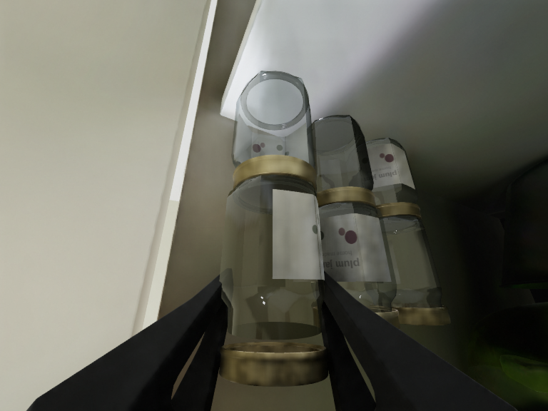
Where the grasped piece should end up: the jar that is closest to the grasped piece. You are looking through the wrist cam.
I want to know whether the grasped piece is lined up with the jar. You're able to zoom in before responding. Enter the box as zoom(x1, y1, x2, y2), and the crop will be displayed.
zoom(200, 261, 350, 411)
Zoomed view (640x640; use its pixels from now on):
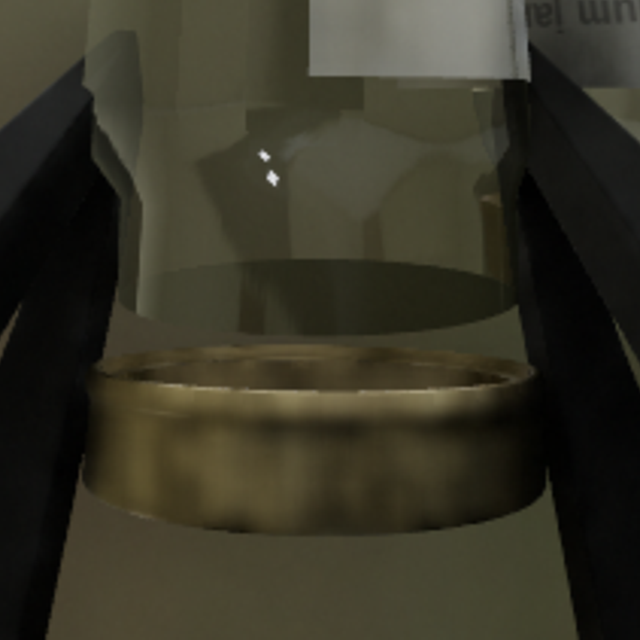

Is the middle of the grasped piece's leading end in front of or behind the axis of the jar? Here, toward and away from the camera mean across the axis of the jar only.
Behind

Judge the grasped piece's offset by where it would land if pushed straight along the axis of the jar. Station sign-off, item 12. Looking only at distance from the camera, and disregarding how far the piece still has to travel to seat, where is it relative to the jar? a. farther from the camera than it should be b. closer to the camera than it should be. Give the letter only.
a

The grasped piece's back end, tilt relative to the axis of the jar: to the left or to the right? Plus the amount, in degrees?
0°

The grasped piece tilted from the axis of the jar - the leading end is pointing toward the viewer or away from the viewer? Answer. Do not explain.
Away

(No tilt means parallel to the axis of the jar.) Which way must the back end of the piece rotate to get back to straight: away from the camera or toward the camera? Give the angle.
Away from the camera, 8°

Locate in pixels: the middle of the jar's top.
[318, 290]

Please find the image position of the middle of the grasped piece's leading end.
[315, 363]

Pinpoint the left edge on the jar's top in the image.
[119, 289]

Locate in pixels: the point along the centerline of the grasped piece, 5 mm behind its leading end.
[314, 421]

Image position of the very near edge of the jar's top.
[318, 338]

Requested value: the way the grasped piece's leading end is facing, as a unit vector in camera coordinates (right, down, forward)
[0.01, -0.87, 0.50]

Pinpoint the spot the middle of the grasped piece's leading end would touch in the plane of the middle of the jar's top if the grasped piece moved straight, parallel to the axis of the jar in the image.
[315, 279]
